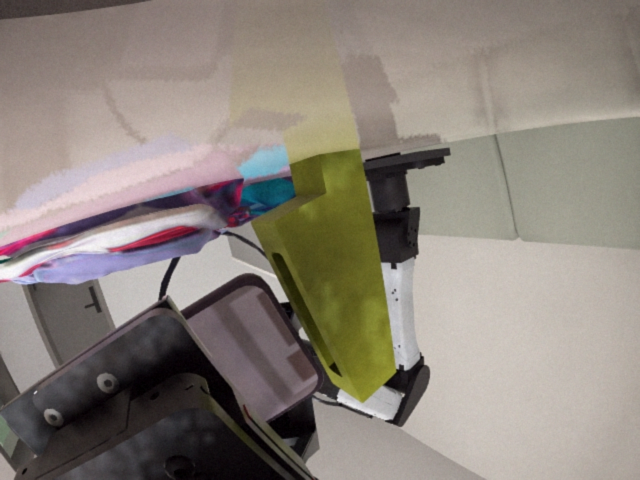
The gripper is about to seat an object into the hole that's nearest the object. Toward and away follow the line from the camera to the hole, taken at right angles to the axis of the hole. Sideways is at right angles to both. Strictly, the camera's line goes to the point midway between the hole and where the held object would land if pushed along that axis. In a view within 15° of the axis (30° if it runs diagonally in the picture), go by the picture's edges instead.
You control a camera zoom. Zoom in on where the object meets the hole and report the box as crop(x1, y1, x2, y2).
crop(160, 200, 380, 420)
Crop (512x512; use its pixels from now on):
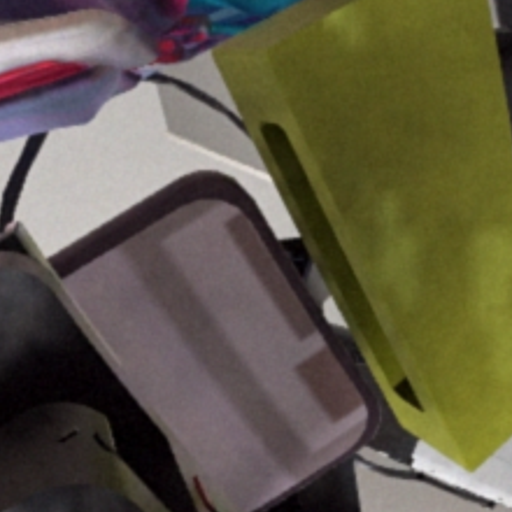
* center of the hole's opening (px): x=346, y=280
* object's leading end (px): x=314, y=302
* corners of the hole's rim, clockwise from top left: x=254, y=119, x=282, y=125, x=426, y=415, x=394, y=394
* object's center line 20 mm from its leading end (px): x=237, y=351
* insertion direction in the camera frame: [0.76, -0.47, 0.45]
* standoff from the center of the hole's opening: 9 mm
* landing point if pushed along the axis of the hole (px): x=345, y=279
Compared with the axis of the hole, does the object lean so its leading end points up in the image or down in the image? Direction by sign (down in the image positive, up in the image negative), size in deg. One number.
2
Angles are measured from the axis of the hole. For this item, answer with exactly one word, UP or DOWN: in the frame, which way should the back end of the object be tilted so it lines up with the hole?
DOWN
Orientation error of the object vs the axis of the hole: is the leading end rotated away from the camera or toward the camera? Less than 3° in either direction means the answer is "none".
toward
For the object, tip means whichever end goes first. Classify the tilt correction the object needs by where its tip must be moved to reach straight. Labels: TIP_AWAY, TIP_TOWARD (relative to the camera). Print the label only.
TIP_AWAY
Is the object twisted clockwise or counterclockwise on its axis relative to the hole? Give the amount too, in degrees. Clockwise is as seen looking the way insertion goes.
2° counterclockwise
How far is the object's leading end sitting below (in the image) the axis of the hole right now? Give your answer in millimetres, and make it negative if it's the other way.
0
